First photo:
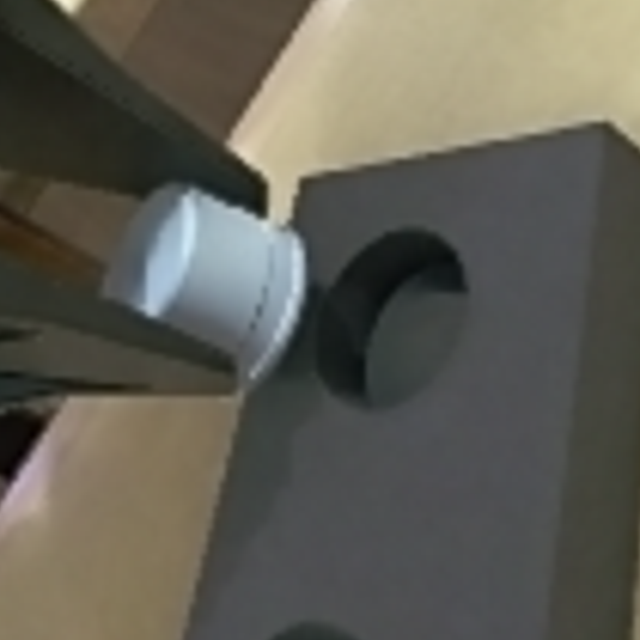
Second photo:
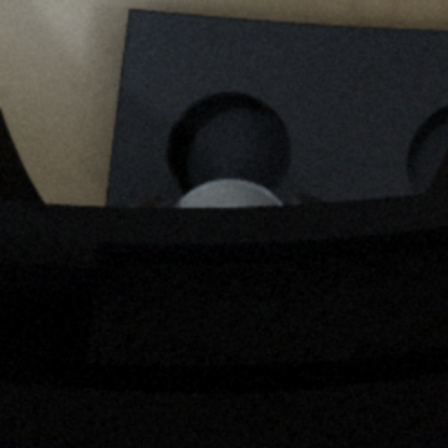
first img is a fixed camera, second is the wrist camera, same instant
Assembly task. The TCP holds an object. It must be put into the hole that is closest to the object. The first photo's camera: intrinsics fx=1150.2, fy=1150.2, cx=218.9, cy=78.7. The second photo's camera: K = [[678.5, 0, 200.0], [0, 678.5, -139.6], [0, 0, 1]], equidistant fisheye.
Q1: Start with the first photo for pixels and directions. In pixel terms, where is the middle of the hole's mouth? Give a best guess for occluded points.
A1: (387, 316)
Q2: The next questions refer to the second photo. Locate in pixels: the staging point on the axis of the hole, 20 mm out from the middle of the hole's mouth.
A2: (228, 153)
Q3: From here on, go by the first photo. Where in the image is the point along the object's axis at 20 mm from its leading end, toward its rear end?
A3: (158, 269)
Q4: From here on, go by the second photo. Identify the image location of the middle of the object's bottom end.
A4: (229, 237)
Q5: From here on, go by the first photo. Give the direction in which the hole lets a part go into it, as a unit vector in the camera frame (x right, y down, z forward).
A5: [0.71, 0.49, 0.51]
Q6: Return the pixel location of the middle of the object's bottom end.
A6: (252, 310)
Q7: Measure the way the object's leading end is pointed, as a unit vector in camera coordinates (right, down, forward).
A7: [0.82, 0.42, 0.37]
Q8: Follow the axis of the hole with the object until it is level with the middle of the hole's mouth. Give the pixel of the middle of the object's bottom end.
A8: (293, 333)
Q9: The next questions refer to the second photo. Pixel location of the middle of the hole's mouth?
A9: (228, 152)
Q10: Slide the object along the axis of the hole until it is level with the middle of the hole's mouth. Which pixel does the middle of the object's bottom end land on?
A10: (229, 232)
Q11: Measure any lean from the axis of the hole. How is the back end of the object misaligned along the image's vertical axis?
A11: Tilted down
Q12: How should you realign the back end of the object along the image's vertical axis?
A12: Tilt it up
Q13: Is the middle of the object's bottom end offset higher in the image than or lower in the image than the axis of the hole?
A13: Lower
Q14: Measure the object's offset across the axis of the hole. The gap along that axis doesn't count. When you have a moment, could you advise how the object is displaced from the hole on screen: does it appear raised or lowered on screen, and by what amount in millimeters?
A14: Lowered, 22.1 mm
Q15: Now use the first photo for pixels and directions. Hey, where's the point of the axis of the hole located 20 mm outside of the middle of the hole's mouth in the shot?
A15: (308, 268)
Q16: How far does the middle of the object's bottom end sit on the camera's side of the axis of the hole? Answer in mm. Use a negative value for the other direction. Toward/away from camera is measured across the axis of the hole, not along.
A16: -19.3
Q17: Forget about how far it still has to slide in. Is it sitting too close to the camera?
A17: No
